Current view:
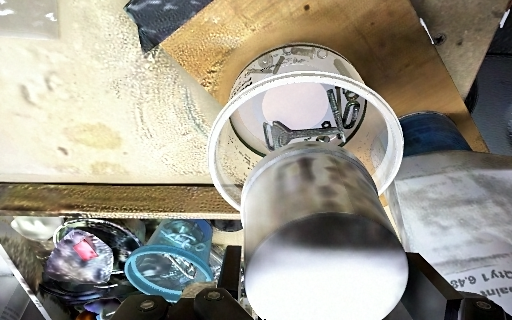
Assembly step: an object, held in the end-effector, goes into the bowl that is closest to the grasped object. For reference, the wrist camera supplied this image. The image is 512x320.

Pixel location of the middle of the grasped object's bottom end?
[307, 202]
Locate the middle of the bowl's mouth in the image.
[302, 163]
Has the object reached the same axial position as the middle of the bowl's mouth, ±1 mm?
no
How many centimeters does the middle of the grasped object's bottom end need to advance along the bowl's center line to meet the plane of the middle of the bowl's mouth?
3.16 cm
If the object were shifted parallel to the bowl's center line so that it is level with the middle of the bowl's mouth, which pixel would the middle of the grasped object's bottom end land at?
[302, 163]
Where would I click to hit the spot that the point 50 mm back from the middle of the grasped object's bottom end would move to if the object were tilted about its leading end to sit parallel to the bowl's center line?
[317, 289]
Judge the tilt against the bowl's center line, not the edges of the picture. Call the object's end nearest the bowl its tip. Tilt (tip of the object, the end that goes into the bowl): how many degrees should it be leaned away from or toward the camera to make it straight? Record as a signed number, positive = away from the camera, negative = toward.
-16°
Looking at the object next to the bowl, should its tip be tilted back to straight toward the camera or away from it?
Its tip should be tilted back toward the camera.
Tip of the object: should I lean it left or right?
Right.
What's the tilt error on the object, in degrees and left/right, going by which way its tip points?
4° left
